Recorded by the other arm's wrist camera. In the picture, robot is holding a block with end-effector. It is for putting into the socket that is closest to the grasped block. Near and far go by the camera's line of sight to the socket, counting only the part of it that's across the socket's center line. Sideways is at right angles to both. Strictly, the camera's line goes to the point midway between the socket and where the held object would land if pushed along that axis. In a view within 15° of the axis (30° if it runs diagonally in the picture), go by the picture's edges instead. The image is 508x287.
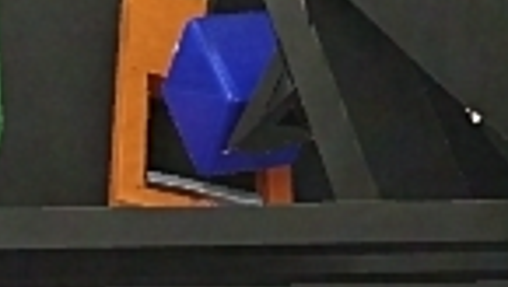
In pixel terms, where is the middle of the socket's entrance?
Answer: (206, 139)
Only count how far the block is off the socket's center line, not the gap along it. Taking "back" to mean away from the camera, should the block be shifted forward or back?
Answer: forward
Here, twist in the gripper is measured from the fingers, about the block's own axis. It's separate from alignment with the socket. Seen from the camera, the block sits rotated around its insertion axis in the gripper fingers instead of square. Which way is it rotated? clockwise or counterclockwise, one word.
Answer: counterclockwise
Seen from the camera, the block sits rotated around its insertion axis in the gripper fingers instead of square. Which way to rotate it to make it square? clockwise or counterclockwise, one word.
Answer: clockwise
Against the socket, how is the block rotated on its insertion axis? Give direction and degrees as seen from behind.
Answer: Anticlockwise 22.4°
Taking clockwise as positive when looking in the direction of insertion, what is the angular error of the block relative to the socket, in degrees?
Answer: -22.4°
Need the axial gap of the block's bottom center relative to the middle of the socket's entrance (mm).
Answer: 5.2
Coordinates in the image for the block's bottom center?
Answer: (224, 129)
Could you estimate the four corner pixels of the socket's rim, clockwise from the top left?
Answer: (148, 71), (263, 95), (269, 213), (143, 187)
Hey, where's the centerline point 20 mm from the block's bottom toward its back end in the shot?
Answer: (240, 92)
